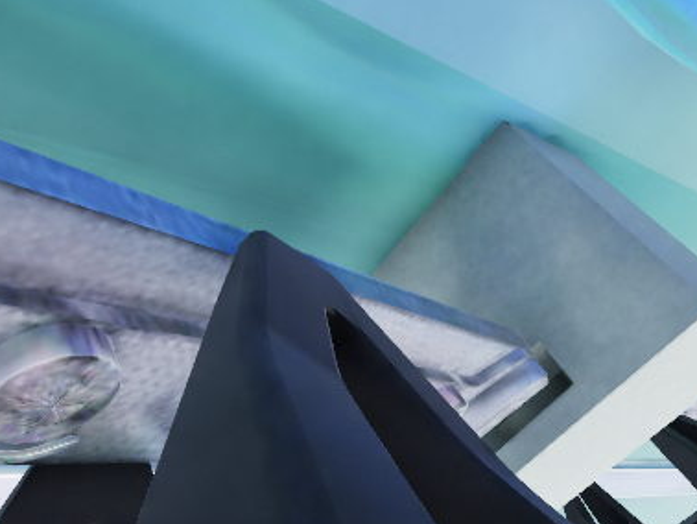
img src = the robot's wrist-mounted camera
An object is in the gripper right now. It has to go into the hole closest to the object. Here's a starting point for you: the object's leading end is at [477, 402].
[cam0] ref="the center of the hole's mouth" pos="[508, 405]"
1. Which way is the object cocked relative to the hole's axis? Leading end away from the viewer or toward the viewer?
away
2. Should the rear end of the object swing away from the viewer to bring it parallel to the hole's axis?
yes
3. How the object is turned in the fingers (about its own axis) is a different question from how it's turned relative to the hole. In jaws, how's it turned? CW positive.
-2.5°
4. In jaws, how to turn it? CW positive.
+2.5°
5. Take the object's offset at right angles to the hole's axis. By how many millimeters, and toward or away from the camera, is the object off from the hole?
11 mm toward the camera.
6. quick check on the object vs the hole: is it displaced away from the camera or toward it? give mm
toward the camera, 11 mm
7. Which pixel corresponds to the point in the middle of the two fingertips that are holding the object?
[188, 351]
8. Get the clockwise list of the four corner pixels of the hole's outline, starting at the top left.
[451, 424], [539, 341], [574, 383], [478, 468]
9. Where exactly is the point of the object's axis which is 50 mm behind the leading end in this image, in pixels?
[378, 389]
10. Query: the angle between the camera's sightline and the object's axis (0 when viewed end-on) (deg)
21.5 degrees
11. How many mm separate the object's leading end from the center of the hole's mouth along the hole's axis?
30 mm
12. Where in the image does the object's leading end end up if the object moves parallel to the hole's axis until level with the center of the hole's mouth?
[543, 408]
